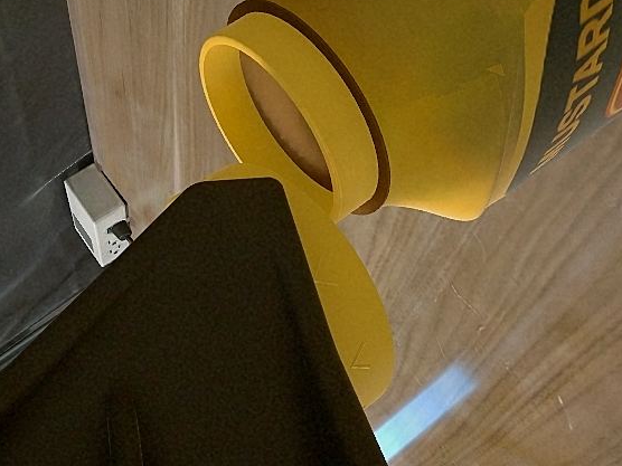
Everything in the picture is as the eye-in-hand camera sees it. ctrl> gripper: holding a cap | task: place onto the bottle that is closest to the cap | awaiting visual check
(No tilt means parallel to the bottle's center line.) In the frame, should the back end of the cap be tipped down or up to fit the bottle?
down
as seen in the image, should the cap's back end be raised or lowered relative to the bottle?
it should be lowered.
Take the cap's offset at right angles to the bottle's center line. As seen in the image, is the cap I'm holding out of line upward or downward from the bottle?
downward
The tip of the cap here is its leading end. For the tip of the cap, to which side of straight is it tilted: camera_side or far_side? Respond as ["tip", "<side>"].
["tip", "far_side"]
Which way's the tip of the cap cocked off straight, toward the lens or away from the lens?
Away
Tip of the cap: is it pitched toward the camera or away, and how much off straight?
Away, 9°
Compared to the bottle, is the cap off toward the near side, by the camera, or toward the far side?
Toward the near side, 4.3 mm.
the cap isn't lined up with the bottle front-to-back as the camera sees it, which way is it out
forward, toward the camera
